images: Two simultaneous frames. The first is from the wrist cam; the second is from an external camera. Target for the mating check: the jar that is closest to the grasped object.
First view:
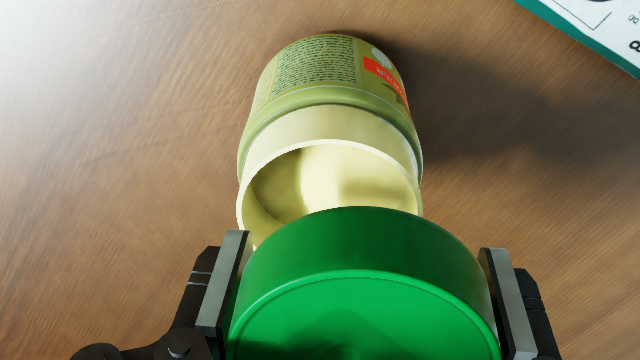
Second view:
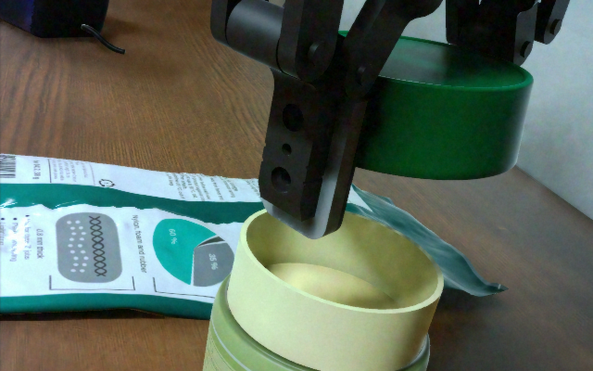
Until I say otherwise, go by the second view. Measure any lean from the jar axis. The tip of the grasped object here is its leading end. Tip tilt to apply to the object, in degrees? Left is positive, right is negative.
+6°
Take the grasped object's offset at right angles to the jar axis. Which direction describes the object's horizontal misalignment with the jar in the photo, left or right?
Right
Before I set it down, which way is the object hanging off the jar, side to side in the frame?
Right
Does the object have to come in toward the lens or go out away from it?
in
